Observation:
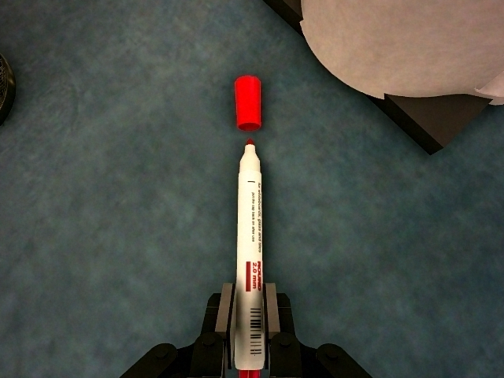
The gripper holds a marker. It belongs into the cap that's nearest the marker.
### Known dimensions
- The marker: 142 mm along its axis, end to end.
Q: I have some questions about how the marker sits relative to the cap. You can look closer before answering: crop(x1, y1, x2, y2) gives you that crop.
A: crop(200, 90, 300, 190)
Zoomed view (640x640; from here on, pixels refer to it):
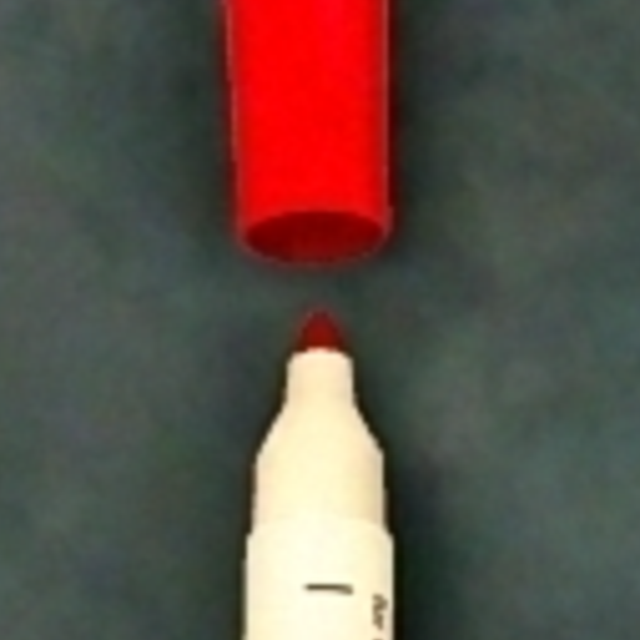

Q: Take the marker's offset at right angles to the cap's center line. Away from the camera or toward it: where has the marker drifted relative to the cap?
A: Away from it

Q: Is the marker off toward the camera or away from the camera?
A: away from the camera

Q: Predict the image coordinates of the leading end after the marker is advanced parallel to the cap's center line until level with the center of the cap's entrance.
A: [318, 255]

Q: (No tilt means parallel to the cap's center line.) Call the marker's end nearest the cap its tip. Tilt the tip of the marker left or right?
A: Left

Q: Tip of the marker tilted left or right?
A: Right

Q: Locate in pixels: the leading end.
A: [320, 314]

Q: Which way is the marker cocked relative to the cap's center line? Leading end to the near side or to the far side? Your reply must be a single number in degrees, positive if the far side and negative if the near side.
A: 11

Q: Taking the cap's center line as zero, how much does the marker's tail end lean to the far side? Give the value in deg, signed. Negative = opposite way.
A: -11

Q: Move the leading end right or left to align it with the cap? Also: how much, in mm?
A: 0 mm

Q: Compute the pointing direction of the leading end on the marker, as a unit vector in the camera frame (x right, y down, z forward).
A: [0.00, -0.93, 0.38]

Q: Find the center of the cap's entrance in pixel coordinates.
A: [314, 236]

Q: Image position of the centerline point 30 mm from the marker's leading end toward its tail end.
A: [319, 579]

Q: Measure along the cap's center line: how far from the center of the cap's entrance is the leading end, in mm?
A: 6 mm
